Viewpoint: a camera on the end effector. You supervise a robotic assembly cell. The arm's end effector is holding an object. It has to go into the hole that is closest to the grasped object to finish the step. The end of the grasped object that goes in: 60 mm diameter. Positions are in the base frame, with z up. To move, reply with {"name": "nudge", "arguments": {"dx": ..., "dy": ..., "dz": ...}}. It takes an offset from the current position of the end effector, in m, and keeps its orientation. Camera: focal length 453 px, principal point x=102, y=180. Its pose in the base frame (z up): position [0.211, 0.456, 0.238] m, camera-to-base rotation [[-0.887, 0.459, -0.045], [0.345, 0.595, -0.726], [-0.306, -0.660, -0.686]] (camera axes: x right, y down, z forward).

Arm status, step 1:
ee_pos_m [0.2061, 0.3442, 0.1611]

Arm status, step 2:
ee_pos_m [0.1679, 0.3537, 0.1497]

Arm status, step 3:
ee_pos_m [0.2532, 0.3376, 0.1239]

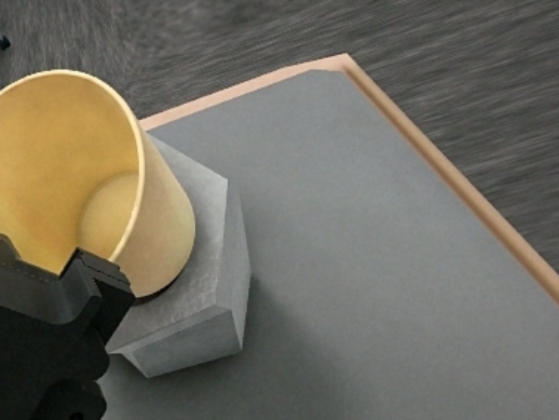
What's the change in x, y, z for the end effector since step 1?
[0.0471, -0.0066, -0.0372]
